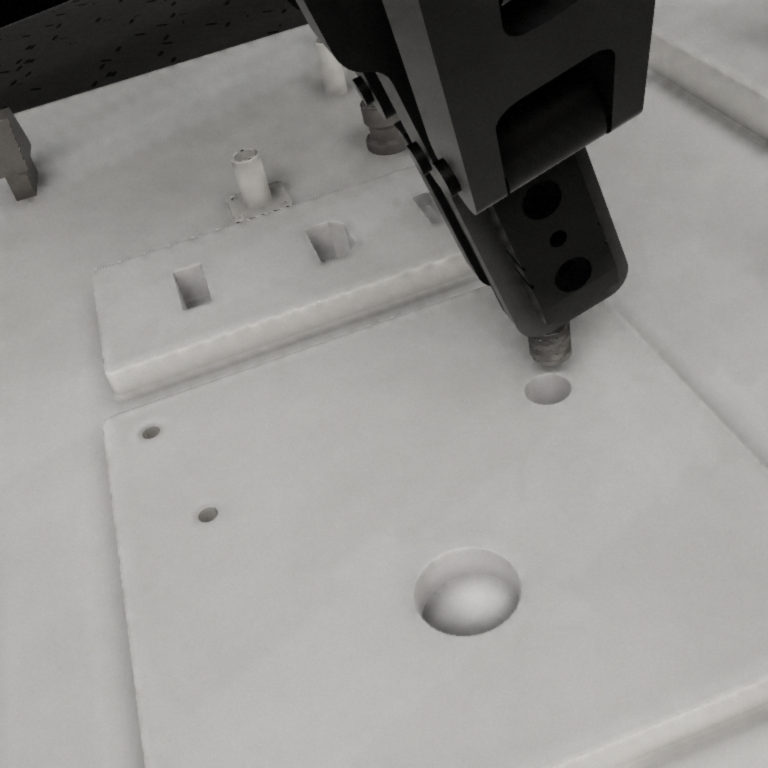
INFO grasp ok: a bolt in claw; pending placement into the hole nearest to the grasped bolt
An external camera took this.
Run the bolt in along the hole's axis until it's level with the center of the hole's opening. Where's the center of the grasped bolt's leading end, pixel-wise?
(552, 369)

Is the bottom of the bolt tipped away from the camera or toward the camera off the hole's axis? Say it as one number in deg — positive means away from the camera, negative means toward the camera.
0

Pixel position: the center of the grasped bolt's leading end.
(550, 352)

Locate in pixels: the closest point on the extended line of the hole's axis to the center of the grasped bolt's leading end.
(545, 371)

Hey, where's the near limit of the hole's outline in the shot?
(549, 403)

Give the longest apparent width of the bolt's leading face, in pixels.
42 px

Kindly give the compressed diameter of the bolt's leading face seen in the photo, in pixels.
26 px

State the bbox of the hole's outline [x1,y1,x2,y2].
[524, 373, 570, 403]

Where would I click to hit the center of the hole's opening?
(547, 388)

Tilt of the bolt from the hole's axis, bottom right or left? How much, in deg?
0°

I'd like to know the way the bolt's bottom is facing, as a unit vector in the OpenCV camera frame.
[0.18, 0.75, 0.64]

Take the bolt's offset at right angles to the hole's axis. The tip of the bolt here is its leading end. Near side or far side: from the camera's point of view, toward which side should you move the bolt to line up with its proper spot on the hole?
Near side

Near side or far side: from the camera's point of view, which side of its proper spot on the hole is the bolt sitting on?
Far side
